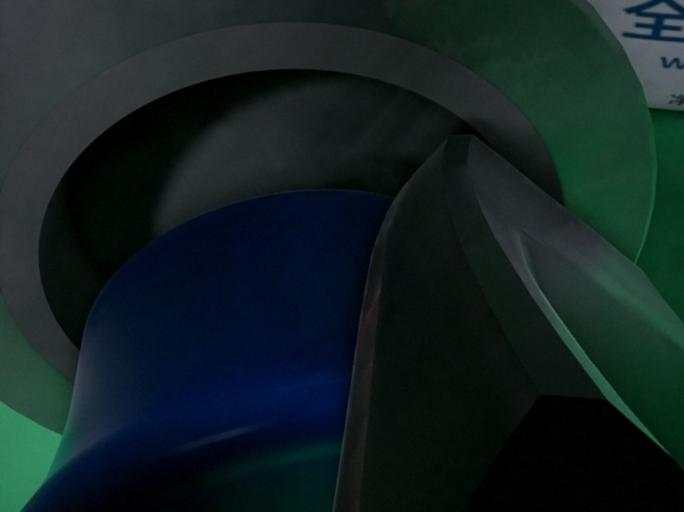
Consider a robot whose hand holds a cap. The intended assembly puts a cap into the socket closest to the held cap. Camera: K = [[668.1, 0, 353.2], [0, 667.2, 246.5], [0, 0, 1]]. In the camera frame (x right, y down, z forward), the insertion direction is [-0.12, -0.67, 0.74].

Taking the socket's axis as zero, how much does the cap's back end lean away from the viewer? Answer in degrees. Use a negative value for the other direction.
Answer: +1
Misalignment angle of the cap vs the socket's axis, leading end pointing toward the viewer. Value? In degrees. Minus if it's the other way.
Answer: +1
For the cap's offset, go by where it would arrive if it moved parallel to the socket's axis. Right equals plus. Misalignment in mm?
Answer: 0.7 mm
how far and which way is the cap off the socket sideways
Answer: 0.7 mm right
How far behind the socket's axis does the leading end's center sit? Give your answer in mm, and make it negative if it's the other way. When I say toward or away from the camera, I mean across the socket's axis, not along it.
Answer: +8.4
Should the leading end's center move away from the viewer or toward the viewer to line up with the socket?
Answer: Toward
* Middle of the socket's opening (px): [294, 286]
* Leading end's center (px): [306, 353]
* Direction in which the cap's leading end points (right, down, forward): [-0.16, -0.67, 0.72]
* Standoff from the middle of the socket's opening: 1.4 mm
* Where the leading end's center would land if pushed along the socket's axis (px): [306, 342]
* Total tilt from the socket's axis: 2°
